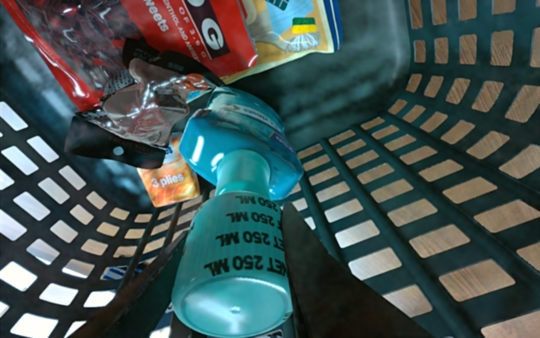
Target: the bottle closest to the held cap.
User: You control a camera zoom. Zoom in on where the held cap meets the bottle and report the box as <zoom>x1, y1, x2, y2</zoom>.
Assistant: <zoom>80, 108, 310, 338</zoom>
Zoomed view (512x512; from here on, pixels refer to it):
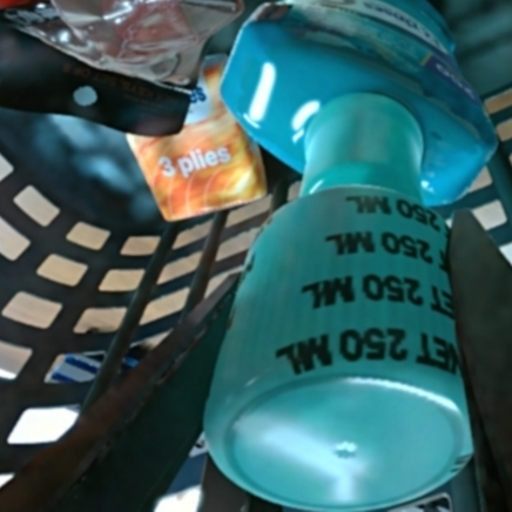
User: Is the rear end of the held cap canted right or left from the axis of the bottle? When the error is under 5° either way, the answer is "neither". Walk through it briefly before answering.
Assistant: Leading end at [357, 265]
20 mm back along its center line: [350, 380]
If it were straight, that would be at [352, 376]
The difference has a component of 2.0 px left
At about 8.11 px/mm, that's 2.0 / 8.11 = 0.2 mm
Its rear end leans asin(0.2 / 20) = 1° that way, so its leading end points right
Final answer: neither
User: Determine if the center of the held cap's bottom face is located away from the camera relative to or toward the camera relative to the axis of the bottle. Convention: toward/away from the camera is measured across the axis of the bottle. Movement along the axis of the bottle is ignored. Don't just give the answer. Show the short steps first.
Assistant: Leading end at [357, 265], bottle at [361, 221]
Gap along the axis ≈ 15.1 mm
Pushed straight on, it lands at [360, 210]
Its miss has a component of 11.4 px toward the camera
Scale that way ≈ 4.37 px/mm
Offset = 11.4 / 4.37 = 2.6 mm
Final answer: toward
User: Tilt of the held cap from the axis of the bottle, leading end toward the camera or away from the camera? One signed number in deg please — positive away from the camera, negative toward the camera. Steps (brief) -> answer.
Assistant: If it were straight, the held cap would be seen about 42° from end-on
It's seen about 44° from end-on
Its rear end leans 44 - 42 = 2° away from the camera, so its leading end points toward the camera
Final answer: -2
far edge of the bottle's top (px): [359, 270]
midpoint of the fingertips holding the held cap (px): [362, 278]
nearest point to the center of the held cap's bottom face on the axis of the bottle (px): [358, 278]
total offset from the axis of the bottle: 2.6 mm
